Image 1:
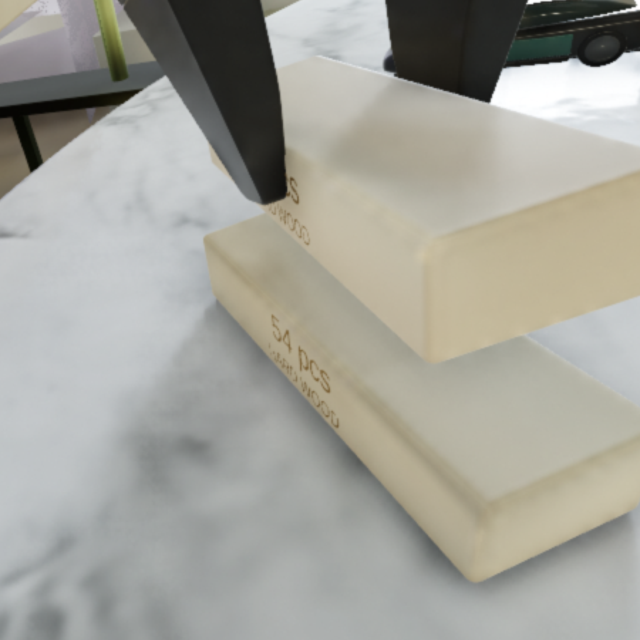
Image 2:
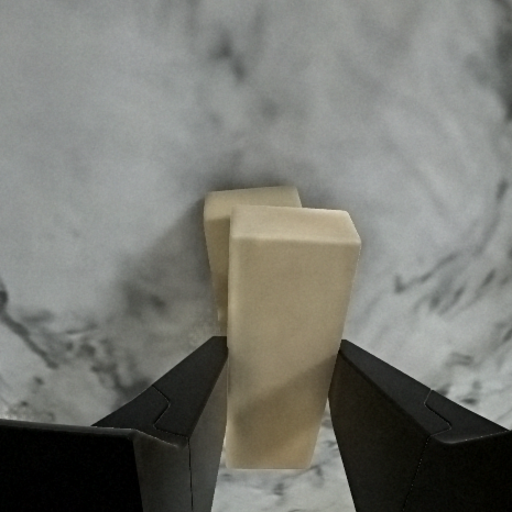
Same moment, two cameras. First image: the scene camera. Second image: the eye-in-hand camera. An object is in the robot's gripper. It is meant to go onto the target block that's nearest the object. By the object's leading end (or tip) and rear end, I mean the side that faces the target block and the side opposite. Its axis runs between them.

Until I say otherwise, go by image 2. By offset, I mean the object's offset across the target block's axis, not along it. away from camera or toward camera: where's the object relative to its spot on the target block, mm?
toward camera, 7 mm
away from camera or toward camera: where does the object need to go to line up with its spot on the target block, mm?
away from camera, 7 mm
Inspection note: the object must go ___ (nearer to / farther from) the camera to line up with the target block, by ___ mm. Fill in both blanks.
Farther from, 7 mm
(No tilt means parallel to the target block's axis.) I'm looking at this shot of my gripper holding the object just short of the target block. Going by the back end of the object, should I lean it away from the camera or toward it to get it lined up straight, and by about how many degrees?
Away from the camera, 4°
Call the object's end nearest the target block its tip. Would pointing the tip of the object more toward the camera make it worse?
No
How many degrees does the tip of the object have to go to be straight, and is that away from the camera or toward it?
4°, toward the camera
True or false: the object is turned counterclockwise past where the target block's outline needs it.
False
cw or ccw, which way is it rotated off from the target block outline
cw
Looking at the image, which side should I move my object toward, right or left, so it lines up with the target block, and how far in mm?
Left, 4 mm
